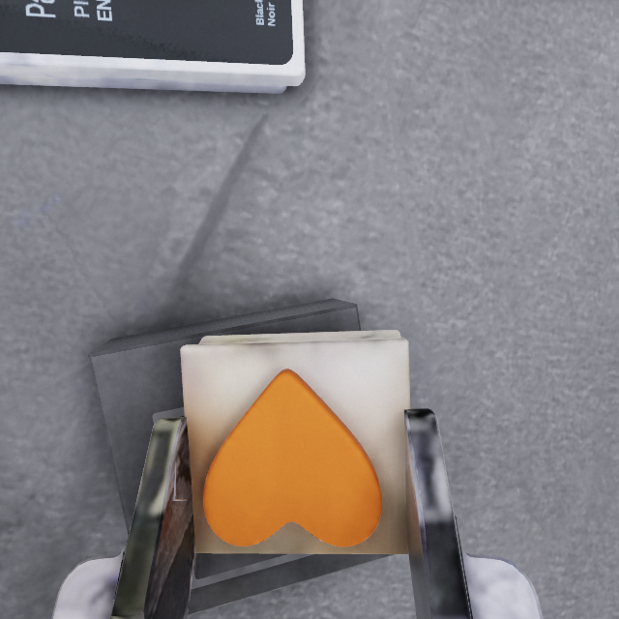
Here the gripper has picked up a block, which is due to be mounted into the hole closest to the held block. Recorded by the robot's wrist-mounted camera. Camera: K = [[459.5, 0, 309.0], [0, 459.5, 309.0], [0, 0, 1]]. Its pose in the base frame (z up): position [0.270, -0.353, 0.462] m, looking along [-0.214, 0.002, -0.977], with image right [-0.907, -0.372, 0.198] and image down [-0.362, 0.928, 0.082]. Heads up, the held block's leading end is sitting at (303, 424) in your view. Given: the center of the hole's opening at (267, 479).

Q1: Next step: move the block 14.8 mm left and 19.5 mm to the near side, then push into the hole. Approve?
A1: Not yet. That move goes the wrong way. Tilt the block's tail end 15° right and 6° to the far side, pivoting on its leading end. Turn it 7° counterclockwise, as seen from its tail end. Shift the block 14.8 mm left and 19.5 mm to the far side. Then slide it straight in.

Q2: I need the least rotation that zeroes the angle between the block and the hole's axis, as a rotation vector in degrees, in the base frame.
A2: [6, -15, 0]

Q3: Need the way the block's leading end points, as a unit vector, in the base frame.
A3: [-0.25, -0.10, -0.96]

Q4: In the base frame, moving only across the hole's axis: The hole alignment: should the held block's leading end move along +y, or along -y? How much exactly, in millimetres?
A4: +y, 24.4 mm

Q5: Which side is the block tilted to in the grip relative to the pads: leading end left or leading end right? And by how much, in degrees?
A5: 0°

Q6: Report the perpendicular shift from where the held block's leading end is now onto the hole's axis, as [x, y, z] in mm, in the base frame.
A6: [-1.8, 24.4, 0.0]
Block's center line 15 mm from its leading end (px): (298, 445)
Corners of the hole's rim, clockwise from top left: (162, 420), (337, 382), (361, 533), (195, 580)
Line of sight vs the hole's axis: 26°
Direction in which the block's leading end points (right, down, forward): [0.08, -0.07, 0.99]
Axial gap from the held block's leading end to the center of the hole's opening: 19.4 mm
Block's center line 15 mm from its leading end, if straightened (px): (316, 445)
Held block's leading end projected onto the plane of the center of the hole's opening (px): (292, 403)
